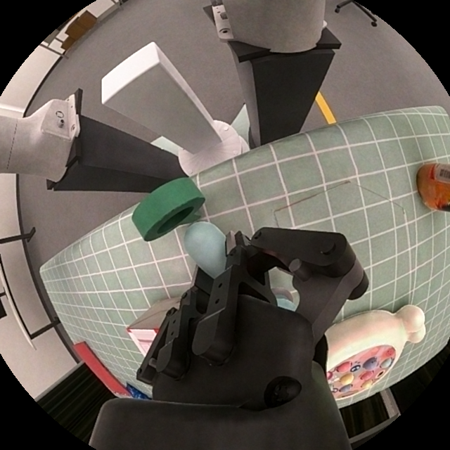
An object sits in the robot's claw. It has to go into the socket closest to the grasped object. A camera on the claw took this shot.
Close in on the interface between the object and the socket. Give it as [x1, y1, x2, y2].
[130, 180, 250, 300]
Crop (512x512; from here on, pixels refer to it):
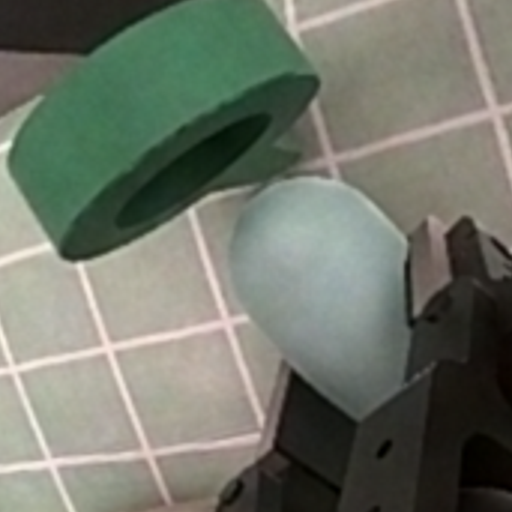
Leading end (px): [254, 198]
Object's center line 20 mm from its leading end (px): [324, 277]
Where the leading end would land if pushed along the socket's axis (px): [222, 151]
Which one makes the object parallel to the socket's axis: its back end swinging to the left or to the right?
Left
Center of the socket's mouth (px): [194, 172]
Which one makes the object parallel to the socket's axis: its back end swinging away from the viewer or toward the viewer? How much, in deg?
4.5° away
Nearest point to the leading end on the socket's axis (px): [226, 218]
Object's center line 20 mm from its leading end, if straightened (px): [316, 283]
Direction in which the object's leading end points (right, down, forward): [-0.67, -0.74, 0.09]
